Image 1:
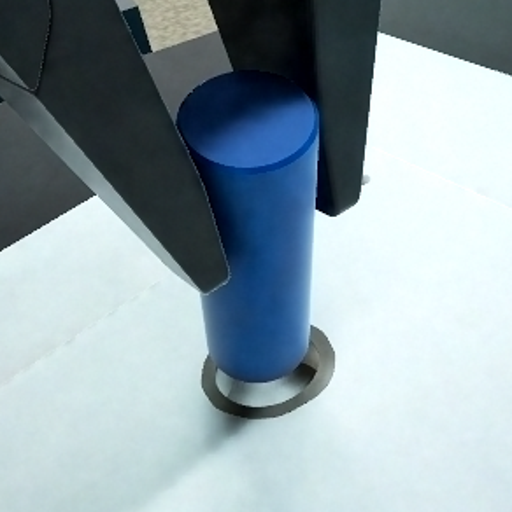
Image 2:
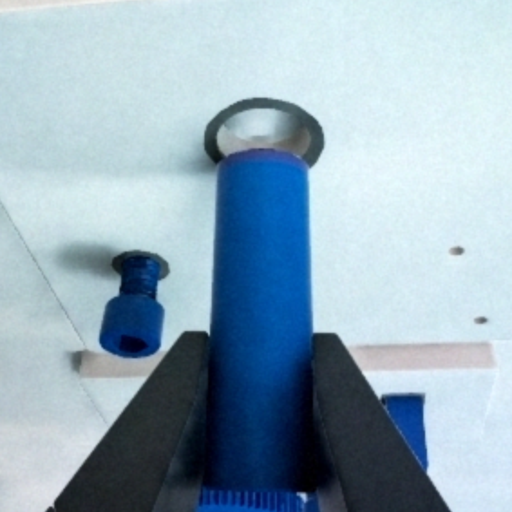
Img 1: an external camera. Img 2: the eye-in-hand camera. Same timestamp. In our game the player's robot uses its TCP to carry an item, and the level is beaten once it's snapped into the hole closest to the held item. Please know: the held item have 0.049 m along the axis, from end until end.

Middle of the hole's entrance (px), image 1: (266, 365)
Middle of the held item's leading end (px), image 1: (258, 339)
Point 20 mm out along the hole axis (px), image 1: (240, 273)
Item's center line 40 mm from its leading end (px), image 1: (249, 172)
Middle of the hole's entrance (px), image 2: (263, 142)
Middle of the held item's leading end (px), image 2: (262, 166)
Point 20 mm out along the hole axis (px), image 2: (262, 232)
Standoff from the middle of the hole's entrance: 6.0 mm
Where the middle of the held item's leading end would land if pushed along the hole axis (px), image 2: (263, 141)
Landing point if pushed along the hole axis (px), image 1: (265, 365)
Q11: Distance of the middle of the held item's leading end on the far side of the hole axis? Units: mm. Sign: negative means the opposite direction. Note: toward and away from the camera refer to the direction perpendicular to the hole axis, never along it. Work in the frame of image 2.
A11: -0.2
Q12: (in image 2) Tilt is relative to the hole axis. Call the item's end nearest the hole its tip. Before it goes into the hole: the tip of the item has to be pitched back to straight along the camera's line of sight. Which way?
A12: Away from the lens
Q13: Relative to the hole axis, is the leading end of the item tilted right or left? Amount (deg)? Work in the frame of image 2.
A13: 0°
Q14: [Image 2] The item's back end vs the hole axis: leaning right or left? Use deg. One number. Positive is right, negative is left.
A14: 0
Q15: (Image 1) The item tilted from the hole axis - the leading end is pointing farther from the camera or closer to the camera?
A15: Farther
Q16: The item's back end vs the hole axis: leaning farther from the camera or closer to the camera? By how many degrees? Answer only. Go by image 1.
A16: Closer, 17°
